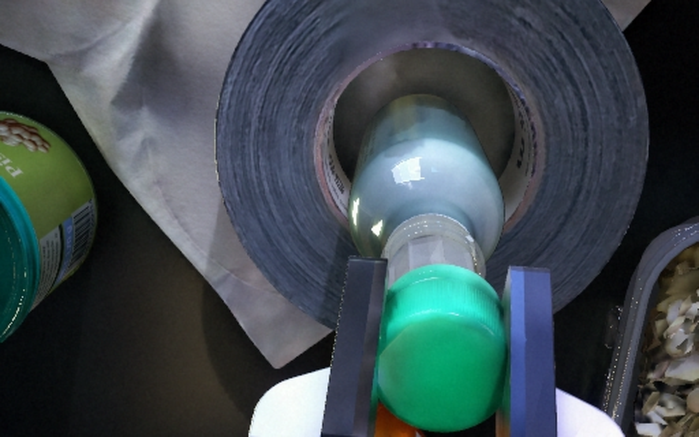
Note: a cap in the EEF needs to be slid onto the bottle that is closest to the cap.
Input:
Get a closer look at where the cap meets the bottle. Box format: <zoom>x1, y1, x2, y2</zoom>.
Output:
<zoom>350, 180, 560, 390</zoom>
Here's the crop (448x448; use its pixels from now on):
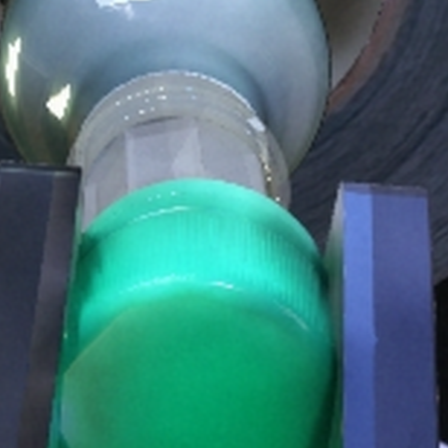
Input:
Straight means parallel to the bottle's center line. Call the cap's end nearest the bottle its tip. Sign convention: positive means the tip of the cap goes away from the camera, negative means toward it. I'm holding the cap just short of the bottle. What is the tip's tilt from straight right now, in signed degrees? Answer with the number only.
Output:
-2.6
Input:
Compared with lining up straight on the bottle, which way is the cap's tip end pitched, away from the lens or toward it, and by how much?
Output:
Toward the lens, 2.6°
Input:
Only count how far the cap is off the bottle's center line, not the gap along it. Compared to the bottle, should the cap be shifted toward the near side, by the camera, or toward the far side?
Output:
Toward the far side, 2.0 mm.
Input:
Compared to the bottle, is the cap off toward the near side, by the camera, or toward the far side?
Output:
Toward the near side, 2.0 mm.
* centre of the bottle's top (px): [183, 263]
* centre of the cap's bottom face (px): [195, 299]
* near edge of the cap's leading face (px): [181, 177]
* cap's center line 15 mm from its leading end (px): [194, 381]
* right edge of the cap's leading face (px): [331, 289]
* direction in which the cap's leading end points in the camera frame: [0.12, -0.35, 0.93]
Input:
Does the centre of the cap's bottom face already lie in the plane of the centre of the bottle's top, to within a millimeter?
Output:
no
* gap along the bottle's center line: 13.3 mm
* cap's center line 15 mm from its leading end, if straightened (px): [204, 373]
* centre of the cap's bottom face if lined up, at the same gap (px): [189, 319]
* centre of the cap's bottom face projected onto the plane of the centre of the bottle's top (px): [189, 244]
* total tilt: 4.4°
